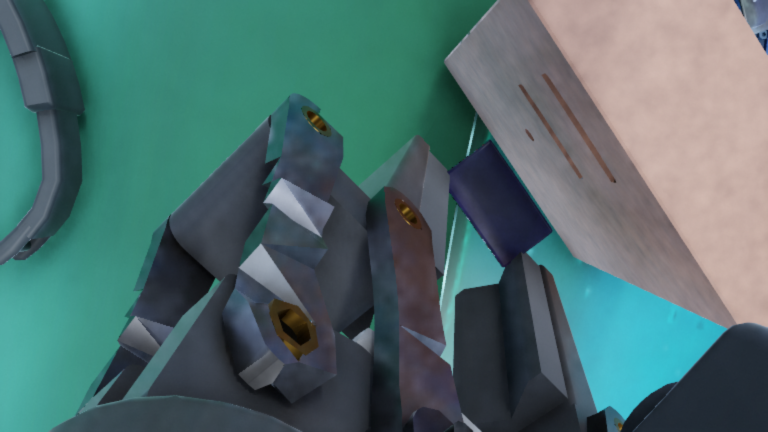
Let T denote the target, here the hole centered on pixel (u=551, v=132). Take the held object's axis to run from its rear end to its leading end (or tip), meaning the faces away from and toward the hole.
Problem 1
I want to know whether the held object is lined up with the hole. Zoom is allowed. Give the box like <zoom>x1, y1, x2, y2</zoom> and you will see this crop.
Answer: <zoom>450, 0, 720, 270</zoom>
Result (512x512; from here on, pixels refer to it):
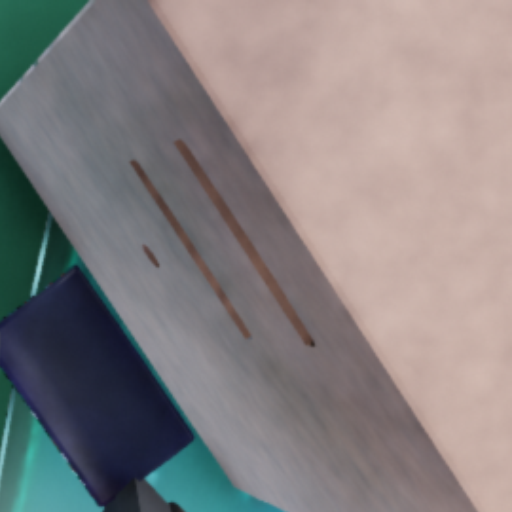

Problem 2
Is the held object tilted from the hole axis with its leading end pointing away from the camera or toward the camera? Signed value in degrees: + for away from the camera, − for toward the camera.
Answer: 0

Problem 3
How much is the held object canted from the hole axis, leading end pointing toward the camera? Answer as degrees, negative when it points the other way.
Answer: 0

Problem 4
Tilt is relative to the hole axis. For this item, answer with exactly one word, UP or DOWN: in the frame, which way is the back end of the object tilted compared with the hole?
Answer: DOWN

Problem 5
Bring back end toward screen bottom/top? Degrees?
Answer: Toward screen top, 2°

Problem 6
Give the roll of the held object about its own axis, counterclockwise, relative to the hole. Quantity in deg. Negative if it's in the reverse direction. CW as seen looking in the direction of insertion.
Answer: -5

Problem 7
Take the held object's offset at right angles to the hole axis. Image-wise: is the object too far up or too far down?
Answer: Too far down

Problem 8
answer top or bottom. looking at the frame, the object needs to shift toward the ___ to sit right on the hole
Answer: top

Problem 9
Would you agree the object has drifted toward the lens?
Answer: Yes

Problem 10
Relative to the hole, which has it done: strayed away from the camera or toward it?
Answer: toward
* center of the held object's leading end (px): (136, 352)
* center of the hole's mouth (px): (192, 250)
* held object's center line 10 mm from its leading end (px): (73, 398)
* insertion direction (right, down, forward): [0.82, -0.57, -0.02]
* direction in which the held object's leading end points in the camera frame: [0.81, -0.59, -0.01]
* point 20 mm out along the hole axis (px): (68, 335)
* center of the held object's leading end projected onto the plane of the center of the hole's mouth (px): (235, 284)
